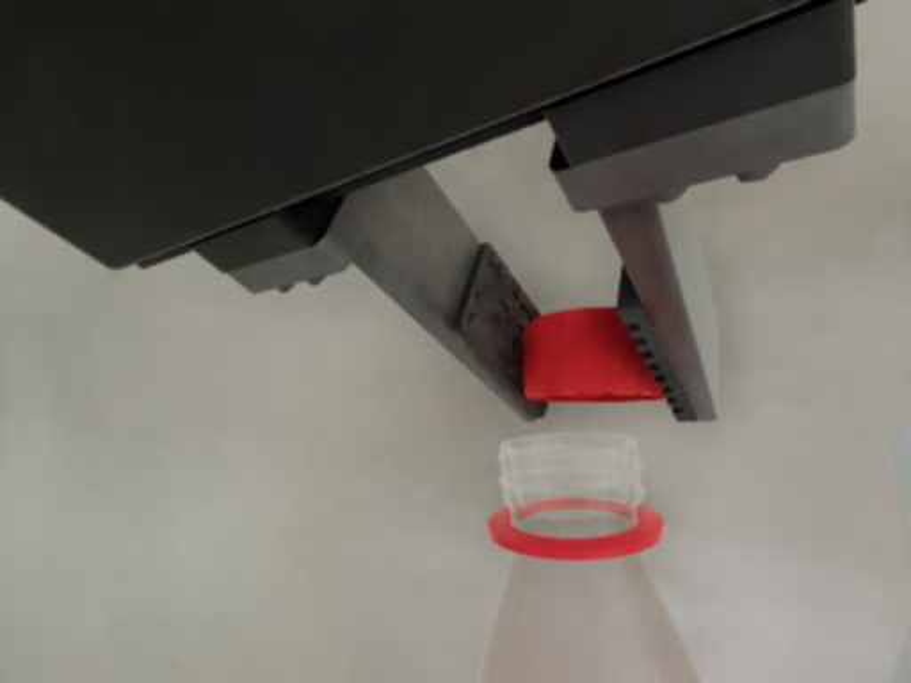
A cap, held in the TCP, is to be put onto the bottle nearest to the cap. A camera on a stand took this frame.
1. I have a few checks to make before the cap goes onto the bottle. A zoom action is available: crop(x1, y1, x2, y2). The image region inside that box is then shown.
crop(390, 210, 750, 570)
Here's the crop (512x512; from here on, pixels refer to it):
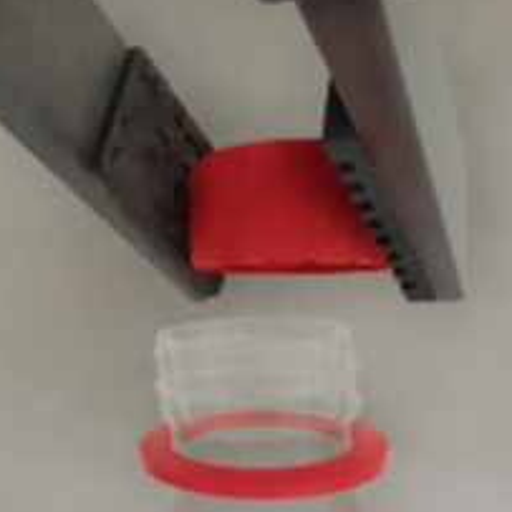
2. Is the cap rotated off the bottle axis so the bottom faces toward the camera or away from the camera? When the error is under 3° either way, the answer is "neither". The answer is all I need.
Toward
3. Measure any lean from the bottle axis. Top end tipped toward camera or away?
away
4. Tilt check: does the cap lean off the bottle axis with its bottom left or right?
Left
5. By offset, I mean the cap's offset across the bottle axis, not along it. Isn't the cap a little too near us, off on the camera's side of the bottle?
No
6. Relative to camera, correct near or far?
Near
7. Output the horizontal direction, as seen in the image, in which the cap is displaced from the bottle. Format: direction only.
right
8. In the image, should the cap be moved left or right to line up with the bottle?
Left
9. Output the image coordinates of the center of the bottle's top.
[251, 331]
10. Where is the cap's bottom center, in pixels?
[295, 268]
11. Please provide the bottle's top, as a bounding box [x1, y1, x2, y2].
[155, 316, 351, 350]
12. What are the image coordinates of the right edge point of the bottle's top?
[351, 327]
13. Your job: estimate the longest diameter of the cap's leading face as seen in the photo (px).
216 px
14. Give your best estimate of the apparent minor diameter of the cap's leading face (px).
14 px
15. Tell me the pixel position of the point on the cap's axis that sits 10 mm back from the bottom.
[292, 201]
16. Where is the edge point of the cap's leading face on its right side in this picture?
[405, 267]
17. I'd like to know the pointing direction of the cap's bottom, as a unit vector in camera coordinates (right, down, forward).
[-0.01, 0.98, -0.17]
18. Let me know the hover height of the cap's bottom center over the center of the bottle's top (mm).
6.9 mm
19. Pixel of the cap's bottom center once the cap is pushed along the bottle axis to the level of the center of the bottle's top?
[299, 315]
